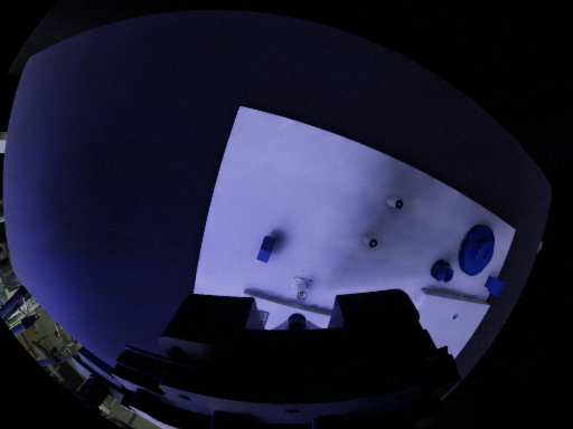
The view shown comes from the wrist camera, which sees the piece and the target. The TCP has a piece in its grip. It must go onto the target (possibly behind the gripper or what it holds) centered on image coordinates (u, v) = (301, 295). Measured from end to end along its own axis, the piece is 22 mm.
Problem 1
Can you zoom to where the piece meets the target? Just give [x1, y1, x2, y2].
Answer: [220, 230, 340, 350]
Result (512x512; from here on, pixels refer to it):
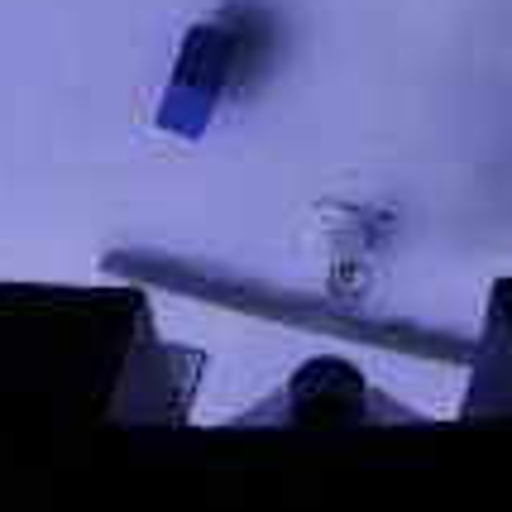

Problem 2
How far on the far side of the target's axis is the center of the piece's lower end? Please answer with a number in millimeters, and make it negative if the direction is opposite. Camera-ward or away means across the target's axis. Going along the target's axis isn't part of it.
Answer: +7.4

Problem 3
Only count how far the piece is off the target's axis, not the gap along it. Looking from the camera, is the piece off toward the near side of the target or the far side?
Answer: Far side

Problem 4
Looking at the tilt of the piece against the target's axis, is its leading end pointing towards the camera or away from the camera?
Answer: Away
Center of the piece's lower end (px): (327, 387)
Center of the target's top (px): (347, 280)
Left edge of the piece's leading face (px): (287, 389)
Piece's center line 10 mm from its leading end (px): (328, 415)
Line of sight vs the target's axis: 32°
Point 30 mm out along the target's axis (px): (354, 367)
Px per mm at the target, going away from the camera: 4.0
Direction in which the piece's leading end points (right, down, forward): [0.03, -0.02, 1.00]
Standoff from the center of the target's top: 26.2 mm
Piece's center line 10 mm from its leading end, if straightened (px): (328, 422)
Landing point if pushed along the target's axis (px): (324, 311)
